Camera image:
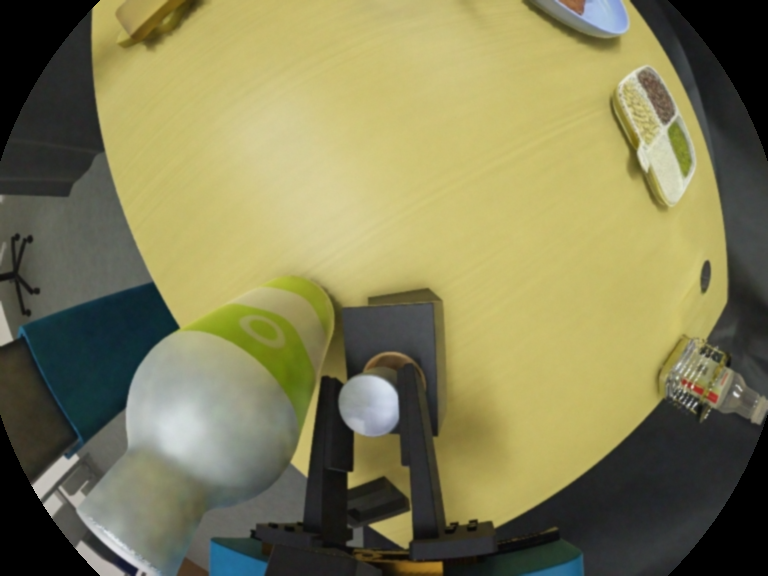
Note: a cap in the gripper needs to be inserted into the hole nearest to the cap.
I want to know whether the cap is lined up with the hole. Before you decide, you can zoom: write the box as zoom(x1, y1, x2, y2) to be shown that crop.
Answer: zoom(340, 330, 450, 440)
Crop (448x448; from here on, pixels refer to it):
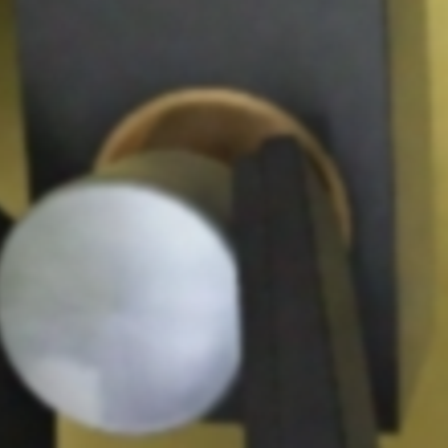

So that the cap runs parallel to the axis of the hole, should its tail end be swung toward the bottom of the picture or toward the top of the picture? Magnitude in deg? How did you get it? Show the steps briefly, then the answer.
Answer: Leading end at [172, 264]
20 mm back along its center line: [123, 307]
If it were straight, that would be at [107, 323]
The difference has a component of 17.8 px toward the top of the picture
At about 8.51 px/mm, that's 17.8 / 8.51 = 2.1 mm
Its tail end leans asin(2.1 / 20) = 6° that way, so its leading end points toward the bottom of the picture
Answer: down, 6°

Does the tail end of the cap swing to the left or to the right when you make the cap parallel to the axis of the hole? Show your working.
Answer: Leading end at [172, 264]
20 mm back along its center line: [123, 307]
If it were straight, that would be at [107, 323]
The difference has a component of 15.5 px to the right
At about 8.88 px/mm, that's 15.5 / 8.88 = 1.7 mm
Its tail end leans asin(1.7 / 20) = 5° that way, so its leading end points to the left
Answer: left

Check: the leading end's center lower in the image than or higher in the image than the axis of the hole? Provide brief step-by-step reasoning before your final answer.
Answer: Leading end at [172, 264], hole at [214, 222]
Gap along the axis ≈ 11.1 mm
Pushed straight in, it lands at [201, 236]
Its miss has a component of 15.7 px toward the bottom of the picture
Scale that way ≈ 7.17 px/mm
Offset = 15.7 / 7.17 = 2.2 mm
Answer: lower
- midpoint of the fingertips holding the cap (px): [136, 211]
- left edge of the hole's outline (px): [98, 209]
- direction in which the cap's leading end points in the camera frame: [0.25, 0.13, 0.96]
